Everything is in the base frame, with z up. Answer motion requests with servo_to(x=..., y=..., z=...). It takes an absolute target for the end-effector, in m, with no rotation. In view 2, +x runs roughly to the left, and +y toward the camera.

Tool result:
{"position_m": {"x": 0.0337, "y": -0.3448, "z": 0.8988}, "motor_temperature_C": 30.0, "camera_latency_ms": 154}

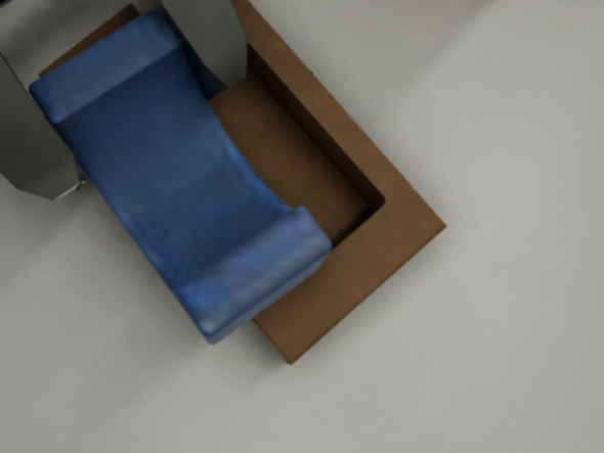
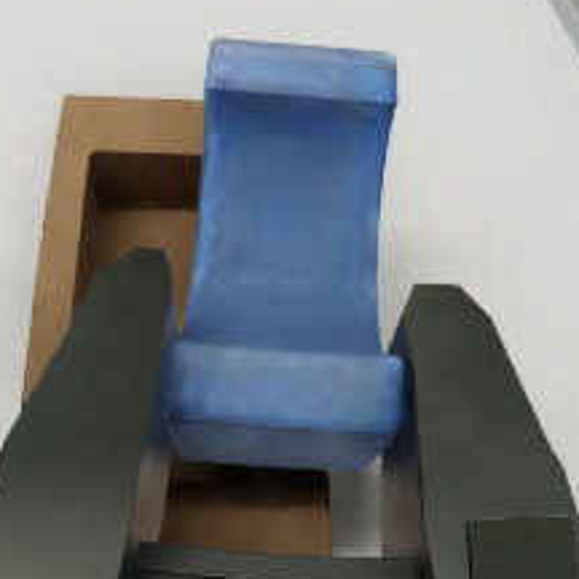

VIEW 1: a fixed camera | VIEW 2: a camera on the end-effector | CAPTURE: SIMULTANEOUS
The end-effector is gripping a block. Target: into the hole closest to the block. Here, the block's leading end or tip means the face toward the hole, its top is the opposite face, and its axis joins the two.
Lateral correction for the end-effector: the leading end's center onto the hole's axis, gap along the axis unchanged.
servo_to(x=0.0537, y=-0.3438, z=0.8988)

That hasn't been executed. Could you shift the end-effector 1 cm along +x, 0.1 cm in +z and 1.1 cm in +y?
servo_to(x=0.0437, y=-0.3338, z=0.8998)

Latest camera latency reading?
154 ms
